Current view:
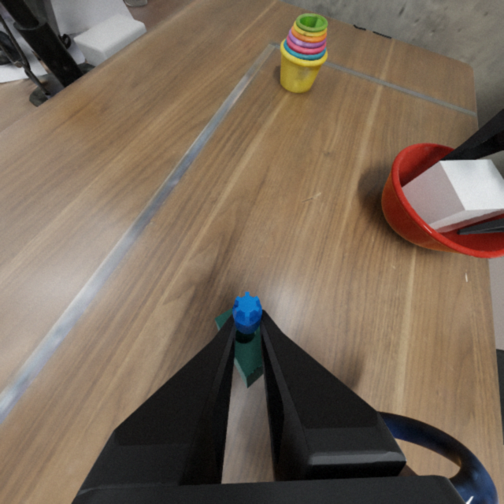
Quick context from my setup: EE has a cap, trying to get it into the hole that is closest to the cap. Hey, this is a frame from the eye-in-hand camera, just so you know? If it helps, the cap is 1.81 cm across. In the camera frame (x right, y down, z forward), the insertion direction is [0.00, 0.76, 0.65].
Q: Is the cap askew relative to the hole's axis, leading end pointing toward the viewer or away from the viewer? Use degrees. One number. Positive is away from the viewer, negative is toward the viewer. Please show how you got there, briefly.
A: If it were straight, the cap would be seen about 25° from end-on
It's seen about 18° from end-on
Its rear end leans 25 - 18 = 7° toward the viewer, so its leading end points away from the viewer
Answer: +7

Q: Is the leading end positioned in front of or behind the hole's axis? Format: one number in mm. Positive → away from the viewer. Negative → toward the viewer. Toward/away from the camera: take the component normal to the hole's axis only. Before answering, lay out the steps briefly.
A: Leading end at (247, 320), hole at (244, 330)
Gap along the axis ≈ 25.2 mm
Pushed straight in, it lands at (248, 335)
Its miss has a component of 4.8 px toward the viewer
Scale that way ≈ 1.27 px/mm
Offset = 4.8 / 1.27 = 3.8 mm
Answer: -3.8
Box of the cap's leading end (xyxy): [234, 308, 260, 334]
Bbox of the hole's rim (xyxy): [232, 319, 255, 343]
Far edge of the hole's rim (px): (243, 319)
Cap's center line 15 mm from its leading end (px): (247, 312)
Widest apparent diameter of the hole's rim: 25 px
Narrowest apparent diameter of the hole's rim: 23 px
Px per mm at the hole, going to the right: 1.2
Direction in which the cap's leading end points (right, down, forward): [-0.02, 0.67, 0.74]
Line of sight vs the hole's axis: 22°
